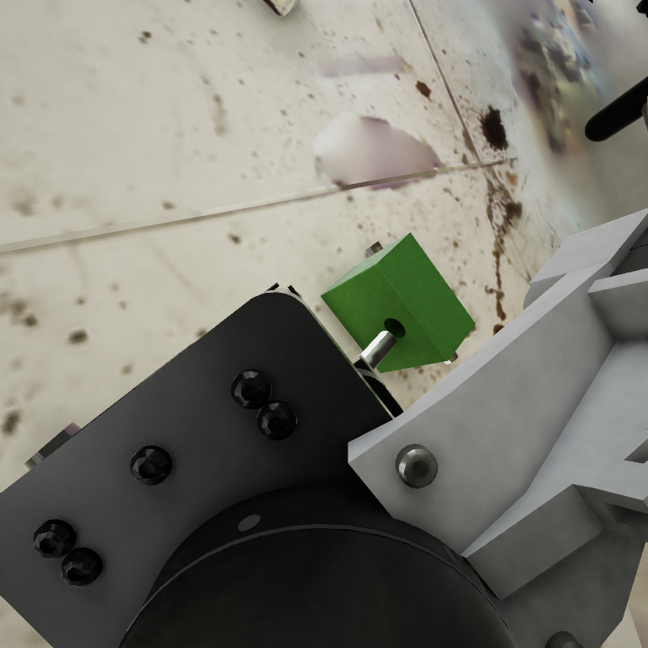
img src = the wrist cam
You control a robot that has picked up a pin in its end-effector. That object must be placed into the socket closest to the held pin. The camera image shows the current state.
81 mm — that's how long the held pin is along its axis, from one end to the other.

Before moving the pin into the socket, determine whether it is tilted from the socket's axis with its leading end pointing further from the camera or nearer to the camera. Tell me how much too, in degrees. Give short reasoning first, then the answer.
If it were straight, the pin would be seen about 55° from end-on
It's seen about 51° from end-on
Its back end leans 55 - 51 = 4° nearer to the camera, so its leading end points further from the camera
Answer: 4° further
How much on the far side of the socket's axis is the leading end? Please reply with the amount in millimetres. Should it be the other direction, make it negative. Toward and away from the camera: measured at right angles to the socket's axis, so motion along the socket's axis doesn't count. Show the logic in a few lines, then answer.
Leading end at (388, 338), socket at (394, 328)
Gap along the axis ≈ 1.5 mm
Pushed straight in, it lands at (389, 336)
Its miss has a component of 9.6 px further from the camera
Scale that way ≈ 1.25 px/mm
Offset = 9.6 / 1.25 = 7.7 mm
Answer: 7.7
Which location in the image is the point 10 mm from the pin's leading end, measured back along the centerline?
(377, 350)
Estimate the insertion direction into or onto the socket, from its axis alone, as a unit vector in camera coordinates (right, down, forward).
[0.62, -0.59, 0.51]
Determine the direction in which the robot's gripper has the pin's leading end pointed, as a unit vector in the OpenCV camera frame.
[0.60, -0.56, 0.57]
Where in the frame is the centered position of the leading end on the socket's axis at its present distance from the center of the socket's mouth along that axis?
(392, 329)
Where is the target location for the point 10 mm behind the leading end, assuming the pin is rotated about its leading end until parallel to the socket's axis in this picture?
(376, 351)
